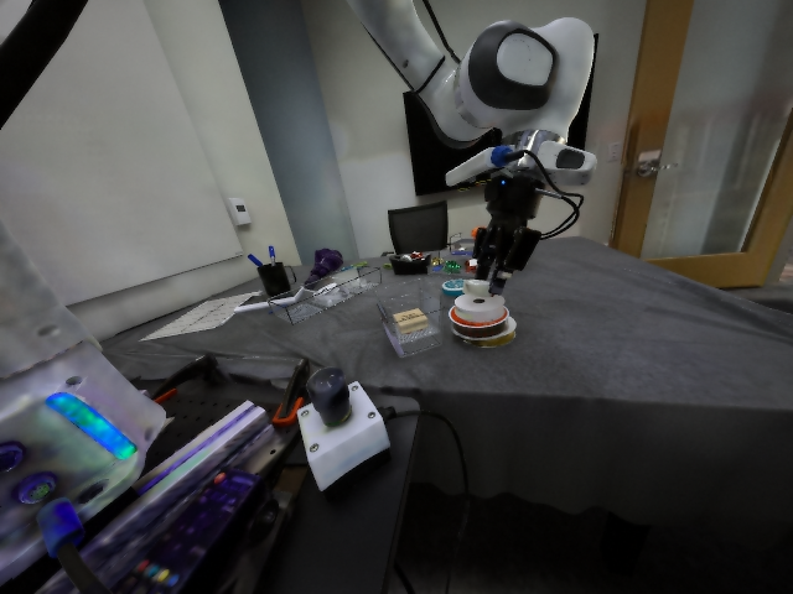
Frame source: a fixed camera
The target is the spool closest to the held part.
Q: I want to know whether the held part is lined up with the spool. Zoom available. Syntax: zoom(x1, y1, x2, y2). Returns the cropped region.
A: zoom(390, 210, 520, 340)
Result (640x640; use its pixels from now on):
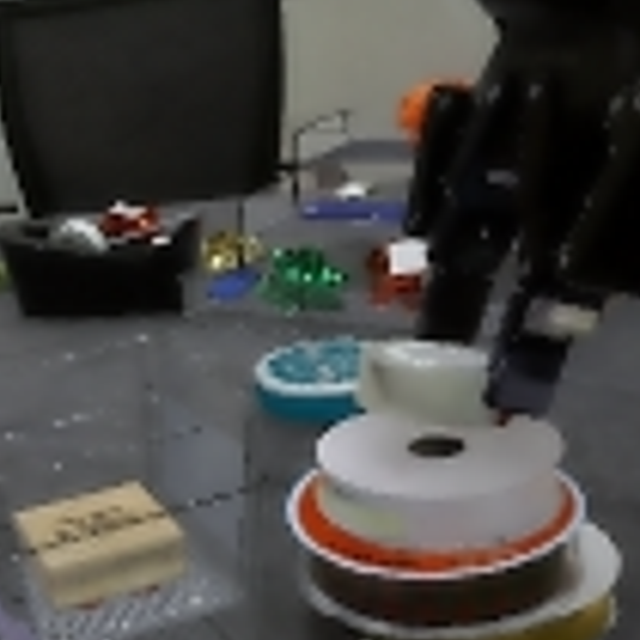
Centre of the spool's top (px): (436, 445)
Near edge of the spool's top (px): (438, 497)
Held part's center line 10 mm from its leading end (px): (438, 380)
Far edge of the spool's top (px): (434, 401)
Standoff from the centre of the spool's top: 1.40 cm
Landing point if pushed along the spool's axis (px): (436, 444)

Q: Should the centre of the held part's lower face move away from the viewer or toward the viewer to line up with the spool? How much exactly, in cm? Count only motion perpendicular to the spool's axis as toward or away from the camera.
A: Can't tell exactly from this view: somewhere between 0.40 cm toward and 1.80 cm away. A closer look or another angle would help.

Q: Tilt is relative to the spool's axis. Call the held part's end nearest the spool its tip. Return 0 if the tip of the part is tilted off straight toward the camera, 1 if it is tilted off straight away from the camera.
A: 0

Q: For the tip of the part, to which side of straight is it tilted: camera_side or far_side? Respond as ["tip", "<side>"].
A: ["tip", "camera_side"]
